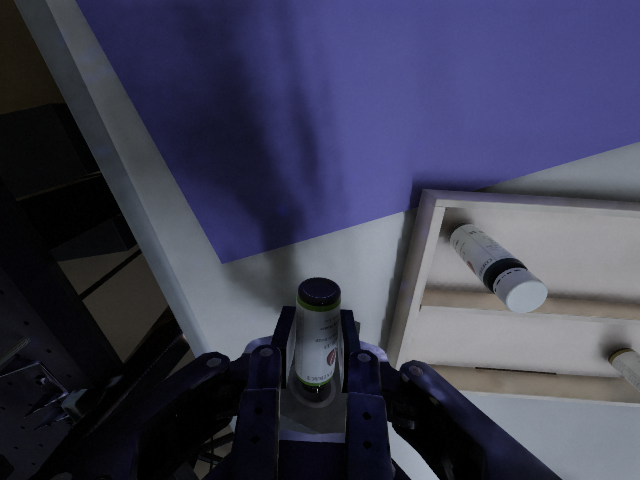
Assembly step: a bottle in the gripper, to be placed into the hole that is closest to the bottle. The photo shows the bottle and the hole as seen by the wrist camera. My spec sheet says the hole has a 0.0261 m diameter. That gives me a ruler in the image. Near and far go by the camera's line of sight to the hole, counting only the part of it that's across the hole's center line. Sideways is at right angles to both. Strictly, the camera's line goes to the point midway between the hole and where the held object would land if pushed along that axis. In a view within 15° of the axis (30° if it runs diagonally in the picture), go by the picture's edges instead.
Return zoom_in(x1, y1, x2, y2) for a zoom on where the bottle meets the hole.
zoom_in(250, 260, 430, 440)
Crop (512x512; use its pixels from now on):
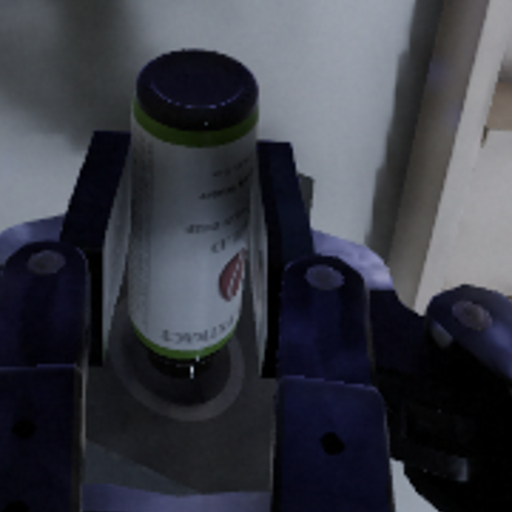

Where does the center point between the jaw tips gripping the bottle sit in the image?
(191, 181)

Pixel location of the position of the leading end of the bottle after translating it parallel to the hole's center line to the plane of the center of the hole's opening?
(175, 356)

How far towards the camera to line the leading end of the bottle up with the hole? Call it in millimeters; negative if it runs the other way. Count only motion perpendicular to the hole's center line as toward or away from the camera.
-1.9

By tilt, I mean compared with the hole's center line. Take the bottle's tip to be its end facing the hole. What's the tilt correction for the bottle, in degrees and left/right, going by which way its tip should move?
17° left

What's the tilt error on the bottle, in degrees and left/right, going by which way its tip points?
17° right

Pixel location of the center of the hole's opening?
(176, 348)

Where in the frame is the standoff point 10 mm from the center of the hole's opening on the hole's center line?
(192, 319)

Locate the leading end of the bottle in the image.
(181, 345)

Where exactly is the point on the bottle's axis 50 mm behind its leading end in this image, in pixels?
(192, 165)
